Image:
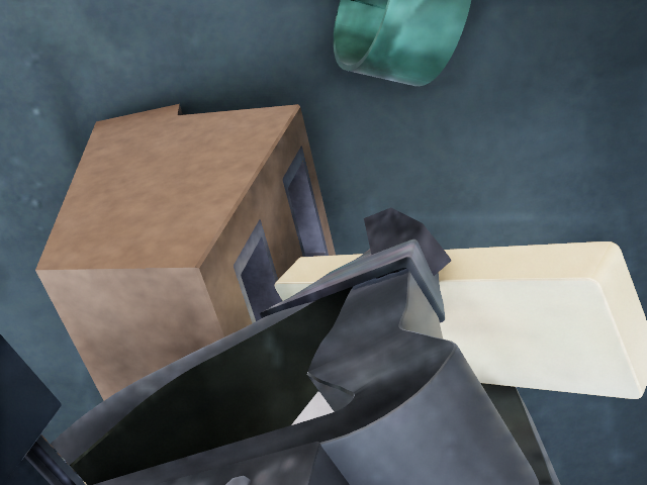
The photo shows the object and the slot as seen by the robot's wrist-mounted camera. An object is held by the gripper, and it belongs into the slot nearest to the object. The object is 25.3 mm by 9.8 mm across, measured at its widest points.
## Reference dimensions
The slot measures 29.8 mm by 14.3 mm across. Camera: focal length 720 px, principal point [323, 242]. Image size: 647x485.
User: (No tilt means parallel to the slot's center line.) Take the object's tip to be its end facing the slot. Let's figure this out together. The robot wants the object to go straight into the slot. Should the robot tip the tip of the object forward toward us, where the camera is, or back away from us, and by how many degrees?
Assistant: Forward toward us, 27 degrees.
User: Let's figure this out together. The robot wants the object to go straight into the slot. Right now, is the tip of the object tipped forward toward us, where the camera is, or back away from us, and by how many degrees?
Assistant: Back away from us, 27 degrees.
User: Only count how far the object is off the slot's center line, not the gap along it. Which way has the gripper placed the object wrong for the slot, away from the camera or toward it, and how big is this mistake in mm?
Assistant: Away from the camera, 7.1 mm.
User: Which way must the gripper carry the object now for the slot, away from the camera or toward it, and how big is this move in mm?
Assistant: Toward the camera, 7.1 mm.
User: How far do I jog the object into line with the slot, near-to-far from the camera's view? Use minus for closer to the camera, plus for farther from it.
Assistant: -7.1 mm
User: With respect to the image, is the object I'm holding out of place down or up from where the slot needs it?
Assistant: down
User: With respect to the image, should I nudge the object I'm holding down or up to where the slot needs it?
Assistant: up
